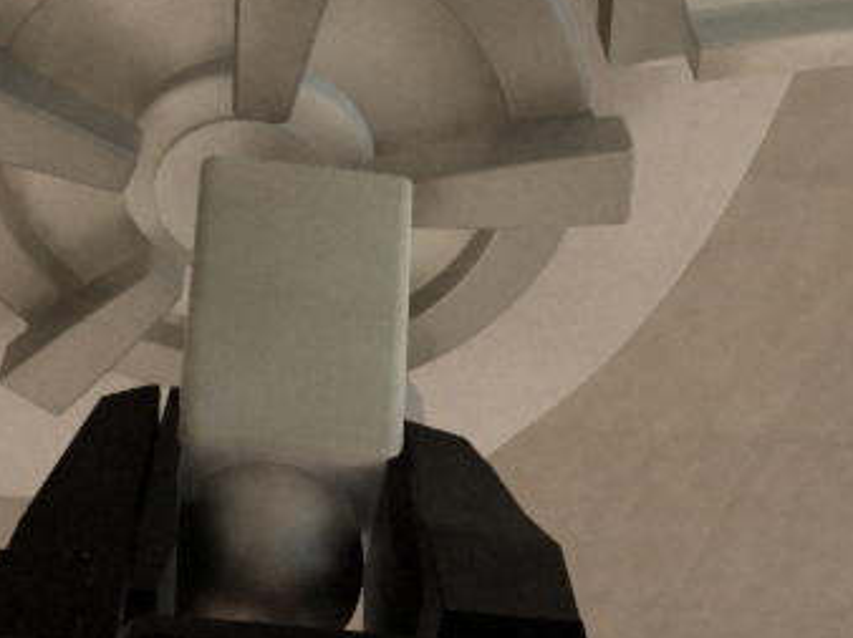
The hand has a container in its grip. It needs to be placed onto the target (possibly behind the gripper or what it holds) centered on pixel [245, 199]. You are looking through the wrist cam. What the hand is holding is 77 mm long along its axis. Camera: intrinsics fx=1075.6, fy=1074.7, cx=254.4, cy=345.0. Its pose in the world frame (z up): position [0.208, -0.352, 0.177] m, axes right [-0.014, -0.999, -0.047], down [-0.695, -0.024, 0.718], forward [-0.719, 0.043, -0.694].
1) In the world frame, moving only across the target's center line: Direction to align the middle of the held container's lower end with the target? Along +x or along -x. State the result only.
-x
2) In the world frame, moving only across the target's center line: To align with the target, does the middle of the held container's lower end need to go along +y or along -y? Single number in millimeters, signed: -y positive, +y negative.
-10.1
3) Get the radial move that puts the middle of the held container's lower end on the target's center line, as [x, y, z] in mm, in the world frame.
[-6.9, 10.1, 0.0]
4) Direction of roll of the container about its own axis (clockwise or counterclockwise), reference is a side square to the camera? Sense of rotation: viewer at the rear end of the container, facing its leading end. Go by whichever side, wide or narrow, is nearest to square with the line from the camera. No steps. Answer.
Clockwise
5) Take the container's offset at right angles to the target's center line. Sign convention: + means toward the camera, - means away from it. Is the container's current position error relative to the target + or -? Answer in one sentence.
The error is +.
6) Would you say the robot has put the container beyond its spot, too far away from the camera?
No
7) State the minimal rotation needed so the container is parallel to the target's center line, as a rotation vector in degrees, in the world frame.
[1, 0, 0]
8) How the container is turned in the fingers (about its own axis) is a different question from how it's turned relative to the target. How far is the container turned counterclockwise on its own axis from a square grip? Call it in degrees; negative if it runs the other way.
-2
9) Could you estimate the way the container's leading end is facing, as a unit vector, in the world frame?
[0.00, -0.02, -1.00]
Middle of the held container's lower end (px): [296, 244]
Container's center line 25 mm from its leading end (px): [289, 348]
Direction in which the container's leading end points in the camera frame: [0.07, -0.72, 0.69]
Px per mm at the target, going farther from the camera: 4.1
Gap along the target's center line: 21.1 mm
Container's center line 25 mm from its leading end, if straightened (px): [293, 347]
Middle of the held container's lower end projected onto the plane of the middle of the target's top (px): [298, 170]
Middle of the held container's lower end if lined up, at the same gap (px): [239, 272]
